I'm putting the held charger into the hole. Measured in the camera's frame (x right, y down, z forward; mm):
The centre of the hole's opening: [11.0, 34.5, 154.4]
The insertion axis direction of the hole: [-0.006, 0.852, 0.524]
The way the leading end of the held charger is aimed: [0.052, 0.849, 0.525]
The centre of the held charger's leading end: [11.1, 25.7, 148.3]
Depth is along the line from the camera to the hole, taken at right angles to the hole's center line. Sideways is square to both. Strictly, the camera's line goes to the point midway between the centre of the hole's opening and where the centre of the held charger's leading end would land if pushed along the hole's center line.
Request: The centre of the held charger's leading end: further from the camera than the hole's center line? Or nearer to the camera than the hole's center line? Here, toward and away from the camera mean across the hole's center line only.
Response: nearer
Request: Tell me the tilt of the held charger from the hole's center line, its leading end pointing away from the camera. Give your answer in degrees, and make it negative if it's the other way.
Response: 1
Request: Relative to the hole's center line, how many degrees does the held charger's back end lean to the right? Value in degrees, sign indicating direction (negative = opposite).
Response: -3
